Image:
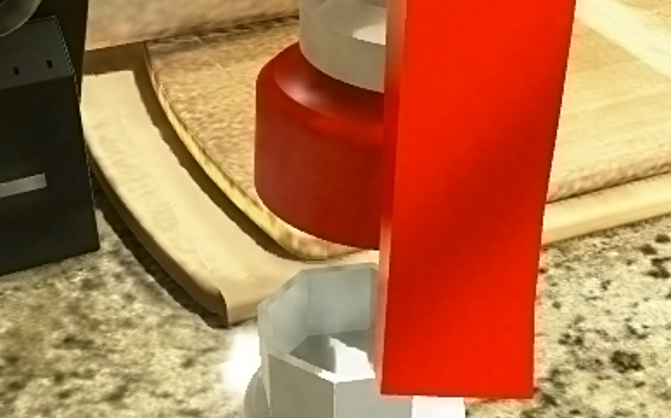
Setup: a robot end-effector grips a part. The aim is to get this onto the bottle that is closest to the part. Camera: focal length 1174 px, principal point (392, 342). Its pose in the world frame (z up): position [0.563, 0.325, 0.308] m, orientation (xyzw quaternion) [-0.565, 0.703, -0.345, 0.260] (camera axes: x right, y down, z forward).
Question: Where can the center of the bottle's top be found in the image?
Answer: (354, 318)
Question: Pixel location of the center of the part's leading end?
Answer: (381, 183)
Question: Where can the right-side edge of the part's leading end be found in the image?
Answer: (507, 192)
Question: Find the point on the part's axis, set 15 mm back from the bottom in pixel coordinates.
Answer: (392, 75)
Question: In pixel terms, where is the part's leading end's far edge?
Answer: (381, 126)
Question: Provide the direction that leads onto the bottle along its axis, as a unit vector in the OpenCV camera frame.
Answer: [-0.03, 0.78, 0.63]
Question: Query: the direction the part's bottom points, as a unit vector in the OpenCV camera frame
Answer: [-0.09, 0.80, 0.59]
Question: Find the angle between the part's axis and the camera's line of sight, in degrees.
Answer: 61
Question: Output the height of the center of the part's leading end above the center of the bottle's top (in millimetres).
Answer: 19.7
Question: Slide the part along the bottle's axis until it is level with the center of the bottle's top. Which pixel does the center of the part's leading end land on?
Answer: (378, 304)
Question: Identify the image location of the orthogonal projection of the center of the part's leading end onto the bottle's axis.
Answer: (355, 196)
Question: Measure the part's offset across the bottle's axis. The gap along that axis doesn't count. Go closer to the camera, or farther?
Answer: Closer.
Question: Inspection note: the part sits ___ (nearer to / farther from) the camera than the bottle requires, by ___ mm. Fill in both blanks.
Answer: Farther from, 3.2 mm
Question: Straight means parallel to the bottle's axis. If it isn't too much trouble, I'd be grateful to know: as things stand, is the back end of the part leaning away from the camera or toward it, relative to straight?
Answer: Away
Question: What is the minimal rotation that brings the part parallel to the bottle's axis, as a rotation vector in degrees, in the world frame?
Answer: [-4, -1, 0]
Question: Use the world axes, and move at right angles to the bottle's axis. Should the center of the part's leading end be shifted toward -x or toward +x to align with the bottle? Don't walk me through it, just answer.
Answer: -x
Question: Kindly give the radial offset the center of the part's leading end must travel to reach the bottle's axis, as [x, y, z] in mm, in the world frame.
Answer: [-2.4, 4.0, 0.0]
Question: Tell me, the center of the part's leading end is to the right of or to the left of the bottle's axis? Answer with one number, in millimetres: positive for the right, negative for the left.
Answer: 3.4
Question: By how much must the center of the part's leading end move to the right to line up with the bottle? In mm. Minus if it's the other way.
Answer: -3.4
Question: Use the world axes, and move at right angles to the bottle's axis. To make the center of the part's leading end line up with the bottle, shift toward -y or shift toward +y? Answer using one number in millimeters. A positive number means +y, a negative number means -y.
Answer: 4.0
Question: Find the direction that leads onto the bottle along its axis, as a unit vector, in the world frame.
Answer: [0.00, 0.00, -1.00]
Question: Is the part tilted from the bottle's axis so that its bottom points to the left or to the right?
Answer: left
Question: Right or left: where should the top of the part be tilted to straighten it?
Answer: left
